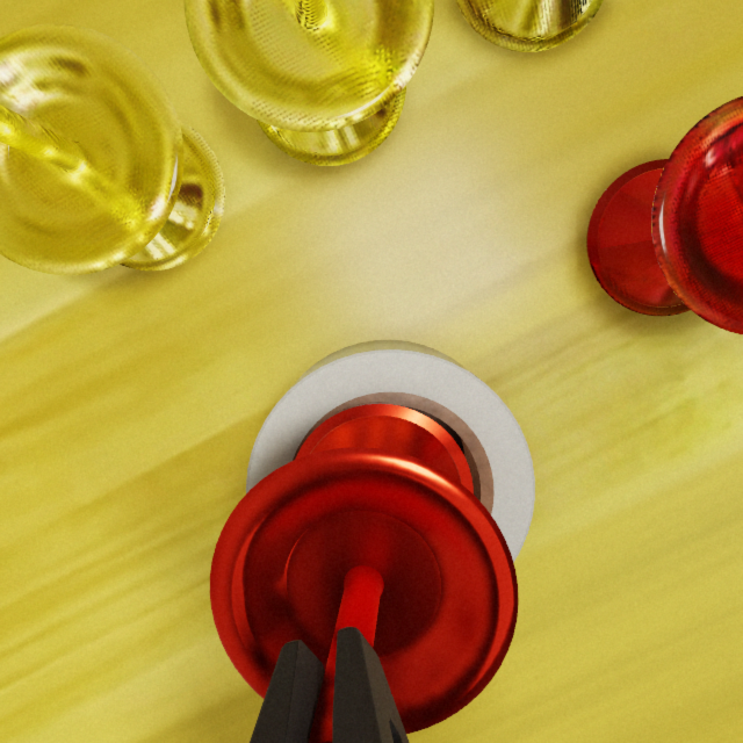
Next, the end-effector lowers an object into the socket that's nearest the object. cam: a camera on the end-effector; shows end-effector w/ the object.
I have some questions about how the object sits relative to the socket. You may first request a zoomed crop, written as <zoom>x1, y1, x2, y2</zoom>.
<zoom>220, 290, 570, 640</zoom>
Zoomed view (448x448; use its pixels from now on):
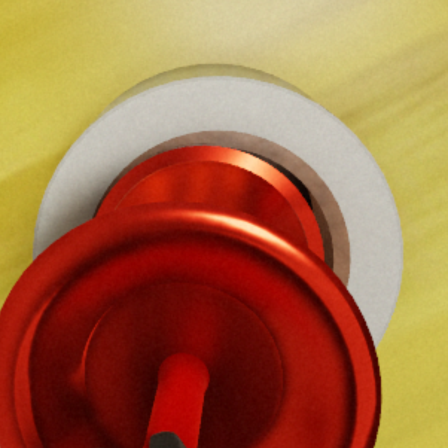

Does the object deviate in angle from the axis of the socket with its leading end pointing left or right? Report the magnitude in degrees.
right, 4 deg

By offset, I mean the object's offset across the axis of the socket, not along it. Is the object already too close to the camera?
Yes

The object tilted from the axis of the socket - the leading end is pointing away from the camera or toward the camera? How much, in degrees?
toward, 1 deg

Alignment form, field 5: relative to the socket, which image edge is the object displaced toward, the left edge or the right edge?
Left edge

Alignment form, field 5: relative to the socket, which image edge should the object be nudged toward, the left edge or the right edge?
Right edge

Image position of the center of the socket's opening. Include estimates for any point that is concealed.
[217, 261]

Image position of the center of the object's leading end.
[205, 259]

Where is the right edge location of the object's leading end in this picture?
[323, 254]

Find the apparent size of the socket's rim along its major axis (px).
232 px

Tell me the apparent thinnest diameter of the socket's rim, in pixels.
223 px

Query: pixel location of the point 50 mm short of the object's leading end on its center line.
[190, 336]

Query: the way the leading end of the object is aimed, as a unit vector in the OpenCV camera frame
[0.08, -0.14, 0.99]

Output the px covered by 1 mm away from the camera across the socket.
3.4

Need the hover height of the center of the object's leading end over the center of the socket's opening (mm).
5.6 mm

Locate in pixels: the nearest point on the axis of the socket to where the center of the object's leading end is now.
[218, 267]

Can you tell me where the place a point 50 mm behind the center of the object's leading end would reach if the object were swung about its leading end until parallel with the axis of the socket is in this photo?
[208, 331]

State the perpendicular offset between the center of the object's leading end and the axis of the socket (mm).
4.4 mm

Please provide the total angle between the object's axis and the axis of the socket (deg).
5 deg
